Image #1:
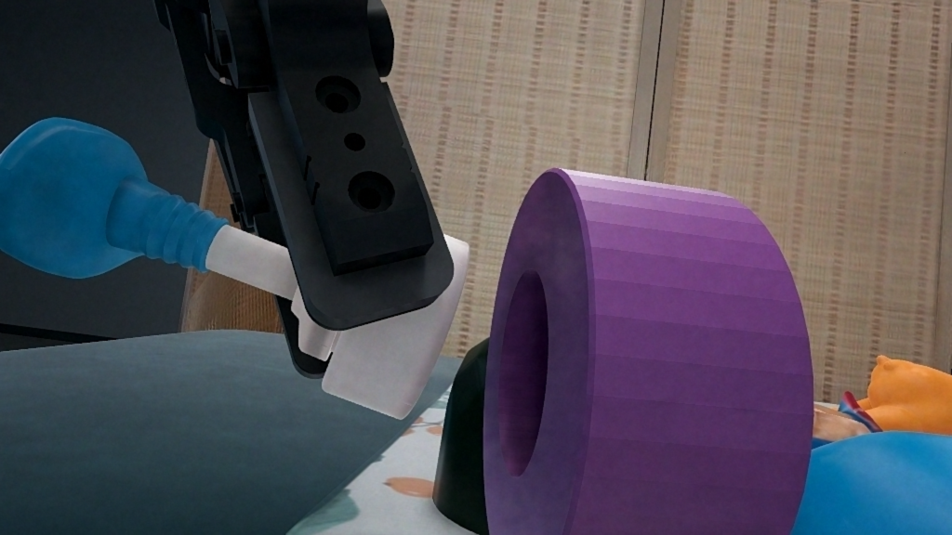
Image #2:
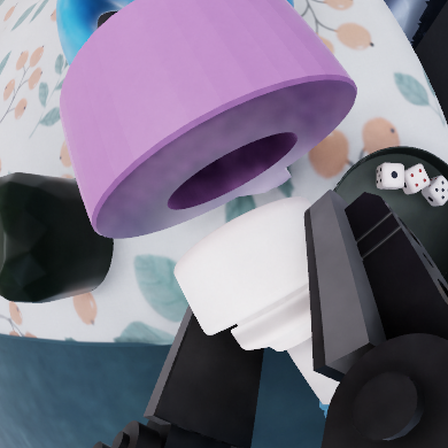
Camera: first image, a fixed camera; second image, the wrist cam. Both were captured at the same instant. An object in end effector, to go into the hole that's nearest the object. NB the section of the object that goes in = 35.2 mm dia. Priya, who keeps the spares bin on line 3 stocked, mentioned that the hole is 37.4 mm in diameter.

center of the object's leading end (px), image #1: (434, 329)
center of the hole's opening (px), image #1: (519, 368)
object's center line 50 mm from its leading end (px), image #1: (169, 229)
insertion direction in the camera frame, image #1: [0.98, 0.12, 0.13]
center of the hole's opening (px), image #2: (234, 174)
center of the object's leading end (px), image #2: (243, 241)
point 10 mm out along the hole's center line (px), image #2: (253, 208)
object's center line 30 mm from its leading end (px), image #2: (312, 353)
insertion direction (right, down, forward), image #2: [-0.49, -0.85, 0.18]
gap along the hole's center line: 16 mm
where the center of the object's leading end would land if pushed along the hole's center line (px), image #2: (211, 182)
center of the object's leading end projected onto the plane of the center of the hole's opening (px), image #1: (516, 337)
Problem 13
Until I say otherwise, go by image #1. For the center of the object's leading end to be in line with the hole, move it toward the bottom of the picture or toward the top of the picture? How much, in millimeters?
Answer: down, 6 mm
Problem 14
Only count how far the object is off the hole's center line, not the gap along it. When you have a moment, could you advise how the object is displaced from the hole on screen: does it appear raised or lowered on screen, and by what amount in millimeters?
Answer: Raised, 6 mm
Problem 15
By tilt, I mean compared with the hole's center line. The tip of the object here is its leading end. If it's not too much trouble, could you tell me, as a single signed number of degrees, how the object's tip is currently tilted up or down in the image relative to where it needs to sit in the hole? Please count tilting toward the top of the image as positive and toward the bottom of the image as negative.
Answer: -14°
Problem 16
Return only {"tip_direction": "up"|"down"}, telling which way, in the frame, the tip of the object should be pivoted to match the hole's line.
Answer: {"tip_direction": "up"}
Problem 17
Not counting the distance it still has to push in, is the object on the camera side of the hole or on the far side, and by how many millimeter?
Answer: On the far side, 5 mm.
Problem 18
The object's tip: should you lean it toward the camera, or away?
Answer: toward
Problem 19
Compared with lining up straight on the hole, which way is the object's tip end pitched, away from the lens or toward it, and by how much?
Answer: Away from the lens, 5°
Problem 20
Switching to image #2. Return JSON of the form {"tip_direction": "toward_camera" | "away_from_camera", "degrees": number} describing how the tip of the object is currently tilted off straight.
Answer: {"tip_direction": "away_from_camera", "degrees": 15}
